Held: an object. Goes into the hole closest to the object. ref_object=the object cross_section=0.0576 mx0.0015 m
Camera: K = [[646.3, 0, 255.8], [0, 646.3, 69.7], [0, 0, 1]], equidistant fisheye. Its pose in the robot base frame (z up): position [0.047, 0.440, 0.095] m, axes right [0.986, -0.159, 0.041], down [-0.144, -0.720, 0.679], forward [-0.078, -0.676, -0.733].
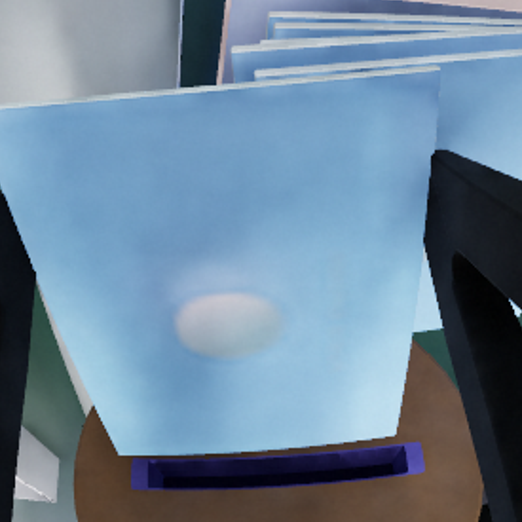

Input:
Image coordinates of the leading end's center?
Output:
[256, 448]
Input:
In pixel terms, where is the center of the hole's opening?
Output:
[277, 471]
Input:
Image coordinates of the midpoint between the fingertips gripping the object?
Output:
[219, 211]
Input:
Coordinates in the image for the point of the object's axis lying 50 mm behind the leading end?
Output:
[231, 295]
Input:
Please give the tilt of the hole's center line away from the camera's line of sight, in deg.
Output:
11°
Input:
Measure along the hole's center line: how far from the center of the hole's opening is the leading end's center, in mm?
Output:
Unclear when looking along the axis: roughly 19 to 37 mm. A side view would help.
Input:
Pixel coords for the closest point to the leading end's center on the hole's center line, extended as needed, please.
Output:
[274, 446]
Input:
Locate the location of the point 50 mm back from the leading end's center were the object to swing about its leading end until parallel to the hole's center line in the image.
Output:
[239, 366]
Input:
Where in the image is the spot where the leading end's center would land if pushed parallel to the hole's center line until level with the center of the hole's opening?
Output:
[261, 473]
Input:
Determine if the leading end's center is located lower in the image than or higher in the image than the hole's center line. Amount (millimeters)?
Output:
Lower, 0.3 mm
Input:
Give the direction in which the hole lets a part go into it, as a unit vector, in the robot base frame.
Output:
[-0.11, -0.99, 0.00]
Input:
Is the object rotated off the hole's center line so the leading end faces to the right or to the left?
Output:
Right
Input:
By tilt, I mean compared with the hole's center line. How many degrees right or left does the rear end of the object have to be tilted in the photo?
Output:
2° right.
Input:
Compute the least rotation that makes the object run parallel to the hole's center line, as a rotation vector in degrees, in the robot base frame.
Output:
[14, -2, -1]
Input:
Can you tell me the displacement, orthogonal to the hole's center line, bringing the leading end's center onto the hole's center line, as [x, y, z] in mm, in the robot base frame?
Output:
[3.7, -0.4, -0.2]
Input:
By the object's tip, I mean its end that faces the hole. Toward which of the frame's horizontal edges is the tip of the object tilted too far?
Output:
Toward the bottom edge
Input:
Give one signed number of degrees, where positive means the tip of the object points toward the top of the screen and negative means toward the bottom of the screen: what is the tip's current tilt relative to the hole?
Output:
-14
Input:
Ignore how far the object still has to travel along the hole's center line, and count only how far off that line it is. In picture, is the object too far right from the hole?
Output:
No
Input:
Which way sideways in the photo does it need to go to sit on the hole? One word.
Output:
right
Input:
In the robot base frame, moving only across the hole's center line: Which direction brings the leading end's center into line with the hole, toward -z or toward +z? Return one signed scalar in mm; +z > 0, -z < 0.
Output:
-0.2
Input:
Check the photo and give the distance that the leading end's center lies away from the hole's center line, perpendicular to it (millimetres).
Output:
3.8 mm
